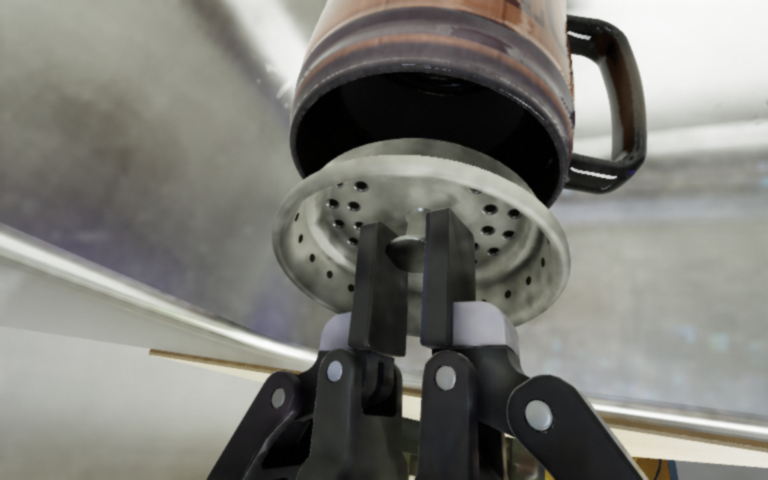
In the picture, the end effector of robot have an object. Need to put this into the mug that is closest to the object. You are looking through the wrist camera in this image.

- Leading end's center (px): (420, 216)
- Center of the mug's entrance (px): (421, 181)
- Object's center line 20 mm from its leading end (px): (413, 267)
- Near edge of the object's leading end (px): (433, 135)
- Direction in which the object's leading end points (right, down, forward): [0.16, -0.78, 0.60]
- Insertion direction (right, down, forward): [0.17, -0.88, 0.44]
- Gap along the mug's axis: 9.3 mm
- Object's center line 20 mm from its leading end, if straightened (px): (412, 273)
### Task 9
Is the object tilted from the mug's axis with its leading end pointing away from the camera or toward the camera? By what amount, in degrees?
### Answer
Away, 11 degrees
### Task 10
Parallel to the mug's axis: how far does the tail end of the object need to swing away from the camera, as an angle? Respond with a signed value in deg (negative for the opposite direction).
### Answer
11
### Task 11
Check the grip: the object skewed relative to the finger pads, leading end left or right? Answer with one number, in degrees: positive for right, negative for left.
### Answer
-2
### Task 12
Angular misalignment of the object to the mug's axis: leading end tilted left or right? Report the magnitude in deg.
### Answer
0 degrees
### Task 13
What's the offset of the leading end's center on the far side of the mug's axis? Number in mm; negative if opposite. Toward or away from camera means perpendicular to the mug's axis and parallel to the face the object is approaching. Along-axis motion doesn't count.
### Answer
6.1
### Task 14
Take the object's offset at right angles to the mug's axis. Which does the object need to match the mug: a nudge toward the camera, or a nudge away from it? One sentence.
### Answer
It needs a nudge toward the camera.
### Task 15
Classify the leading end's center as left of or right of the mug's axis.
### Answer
Right
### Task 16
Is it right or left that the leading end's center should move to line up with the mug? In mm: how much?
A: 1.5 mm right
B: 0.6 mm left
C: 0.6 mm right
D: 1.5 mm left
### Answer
D
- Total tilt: 11 degrees
